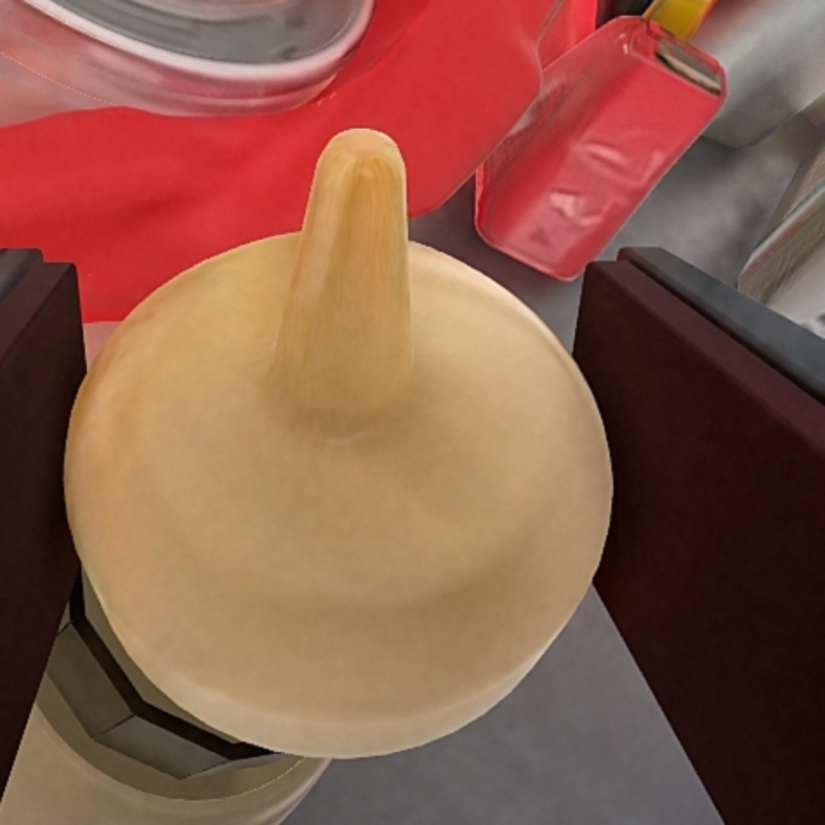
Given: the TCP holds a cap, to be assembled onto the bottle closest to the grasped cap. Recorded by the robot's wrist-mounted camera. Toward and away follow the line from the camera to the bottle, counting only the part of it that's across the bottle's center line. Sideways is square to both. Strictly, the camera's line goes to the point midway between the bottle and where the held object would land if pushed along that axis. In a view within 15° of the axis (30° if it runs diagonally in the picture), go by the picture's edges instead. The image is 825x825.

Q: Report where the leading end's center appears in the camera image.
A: (328, 510)

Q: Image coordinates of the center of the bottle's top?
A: (246, 559)

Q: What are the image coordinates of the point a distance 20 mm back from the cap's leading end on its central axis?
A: (340, 384)

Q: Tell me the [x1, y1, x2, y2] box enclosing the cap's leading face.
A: [91, 324, 569, 762]

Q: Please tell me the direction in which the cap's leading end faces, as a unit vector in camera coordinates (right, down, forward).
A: [0.01, 0.55, 0.83]

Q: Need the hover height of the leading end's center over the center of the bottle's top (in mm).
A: 11.2

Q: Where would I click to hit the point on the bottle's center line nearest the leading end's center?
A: (298, 518)

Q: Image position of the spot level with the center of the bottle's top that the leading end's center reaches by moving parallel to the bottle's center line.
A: (274, 551)

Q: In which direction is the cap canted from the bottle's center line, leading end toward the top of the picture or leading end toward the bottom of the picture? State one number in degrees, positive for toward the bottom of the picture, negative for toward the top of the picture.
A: 19

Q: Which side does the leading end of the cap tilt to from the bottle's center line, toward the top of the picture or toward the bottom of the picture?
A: Down

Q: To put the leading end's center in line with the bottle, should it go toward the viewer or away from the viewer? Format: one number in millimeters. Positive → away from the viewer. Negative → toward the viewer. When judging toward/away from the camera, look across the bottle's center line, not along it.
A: -3.1

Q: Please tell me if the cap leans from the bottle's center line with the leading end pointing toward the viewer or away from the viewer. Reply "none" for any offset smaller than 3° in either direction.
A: Away

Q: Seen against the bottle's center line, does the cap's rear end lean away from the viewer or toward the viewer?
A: Toward
